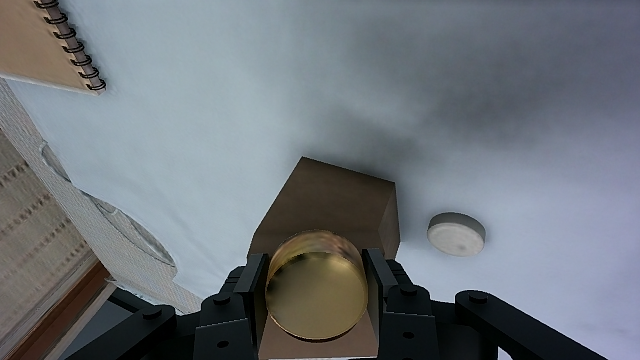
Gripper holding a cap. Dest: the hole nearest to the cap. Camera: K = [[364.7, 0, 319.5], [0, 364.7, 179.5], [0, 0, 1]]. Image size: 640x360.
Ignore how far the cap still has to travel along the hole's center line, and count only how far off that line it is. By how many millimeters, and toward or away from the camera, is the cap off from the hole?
25.2 mm toward the camera.

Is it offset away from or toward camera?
Toward

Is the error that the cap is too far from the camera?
No

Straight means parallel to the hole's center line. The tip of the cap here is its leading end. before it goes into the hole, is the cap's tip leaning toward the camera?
no

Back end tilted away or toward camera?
toward
